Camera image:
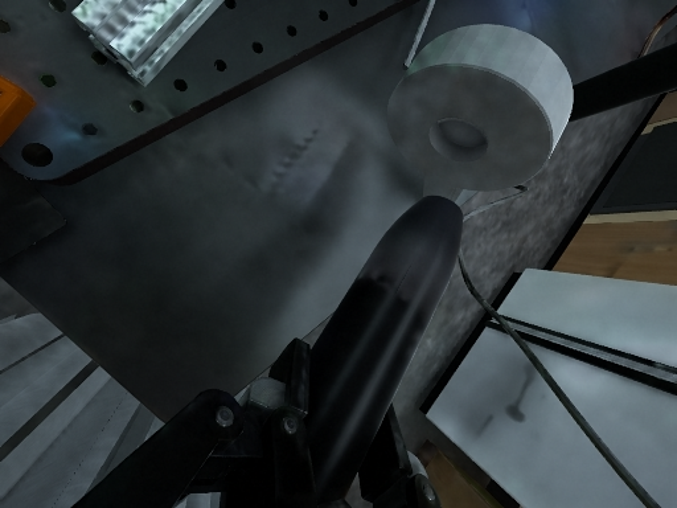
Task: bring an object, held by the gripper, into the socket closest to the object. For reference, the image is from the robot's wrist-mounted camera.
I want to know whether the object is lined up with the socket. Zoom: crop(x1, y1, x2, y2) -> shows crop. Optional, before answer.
crop(290, 40, 640, 390)
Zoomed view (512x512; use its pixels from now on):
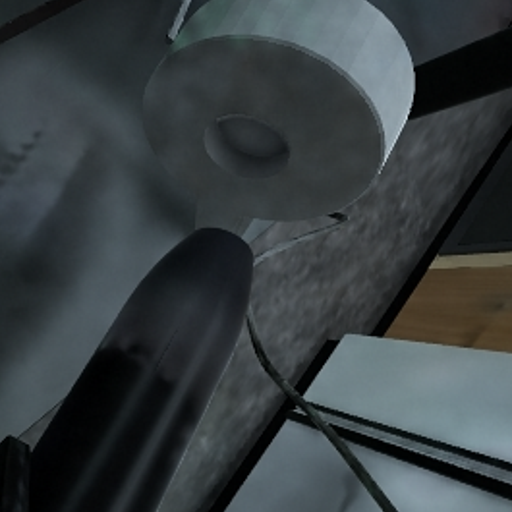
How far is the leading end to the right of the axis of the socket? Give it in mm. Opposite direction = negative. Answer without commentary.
10.6
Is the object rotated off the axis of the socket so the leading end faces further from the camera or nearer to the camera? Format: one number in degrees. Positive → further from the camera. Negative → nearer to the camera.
10
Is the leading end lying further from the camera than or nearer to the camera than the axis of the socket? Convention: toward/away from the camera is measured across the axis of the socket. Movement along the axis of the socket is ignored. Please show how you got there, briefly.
Leading end at (220, 248), socket at (244, 148)
Gap along the axis ≈ 34.1 mm
Pushed straight in, it lands at (261, 176)
Its miss has a component of 18.7 px further from the camera
Scale that way ≈ 1.84 px/mm
Offset = 18.7 / 1.84 = 10.2 mm
Answer: Further
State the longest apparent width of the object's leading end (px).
70 px
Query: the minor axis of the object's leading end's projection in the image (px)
42 px
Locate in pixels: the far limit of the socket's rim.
(231, 173)
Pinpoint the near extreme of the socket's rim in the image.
(259, 118)
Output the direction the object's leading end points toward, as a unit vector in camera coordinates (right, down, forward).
[0.53, -0.78, 0.33]
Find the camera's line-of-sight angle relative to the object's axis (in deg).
53 degrees
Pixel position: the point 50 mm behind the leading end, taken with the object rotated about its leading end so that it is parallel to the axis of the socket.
(155, 364)
